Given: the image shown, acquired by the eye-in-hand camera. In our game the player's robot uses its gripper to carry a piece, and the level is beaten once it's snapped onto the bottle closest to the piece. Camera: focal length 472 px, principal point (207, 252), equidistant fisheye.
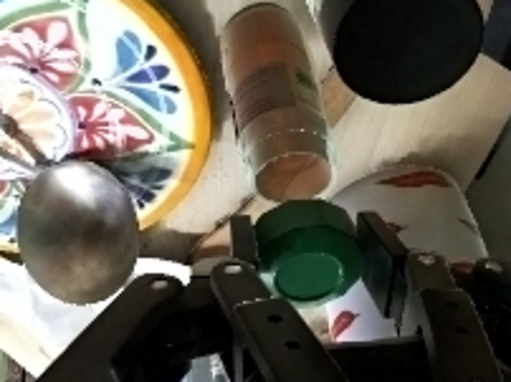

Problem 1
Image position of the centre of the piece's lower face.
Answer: (301, 243)
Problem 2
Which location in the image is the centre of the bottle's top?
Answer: (294, 181)
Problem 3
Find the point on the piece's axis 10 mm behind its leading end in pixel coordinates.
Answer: (306, 262)
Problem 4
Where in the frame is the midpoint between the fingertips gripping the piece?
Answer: (302, 238)
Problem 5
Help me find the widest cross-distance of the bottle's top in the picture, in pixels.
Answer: 90
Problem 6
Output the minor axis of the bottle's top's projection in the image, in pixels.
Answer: 56
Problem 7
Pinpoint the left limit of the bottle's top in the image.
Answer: (250, 190)
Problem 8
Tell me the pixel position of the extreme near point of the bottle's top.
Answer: (288, 151)
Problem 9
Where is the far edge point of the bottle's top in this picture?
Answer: (299, 207)
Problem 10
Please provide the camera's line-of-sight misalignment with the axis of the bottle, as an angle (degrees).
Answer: 52
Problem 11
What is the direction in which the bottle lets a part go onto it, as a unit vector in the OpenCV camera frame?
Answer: [-0.04, -0.86, 0.52]
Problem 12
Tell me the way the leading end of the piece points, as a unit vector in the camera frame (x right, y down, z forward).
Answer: [-0.02, -0.68, 0.73]
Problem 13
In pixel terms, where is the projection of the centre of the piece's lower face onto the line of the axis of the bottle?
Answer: (305, 239)
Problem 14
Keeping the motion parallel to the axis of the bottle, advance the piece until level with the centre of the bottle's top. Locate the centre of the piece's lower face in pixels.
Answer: (290, 186)
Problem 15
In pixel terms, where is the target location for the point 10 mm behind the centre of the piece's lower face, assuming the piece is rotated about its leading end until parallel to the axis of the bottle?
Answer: (305, 267)
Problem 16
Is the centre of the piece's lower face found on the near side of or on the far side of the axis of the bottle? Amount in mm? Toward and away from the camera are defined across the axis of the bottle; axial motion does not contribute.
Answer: 2 mm to the far side
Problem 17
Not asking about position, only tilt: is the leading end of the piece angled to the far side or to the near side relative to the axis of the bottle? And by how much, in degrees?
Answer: 16 degrees to the far side
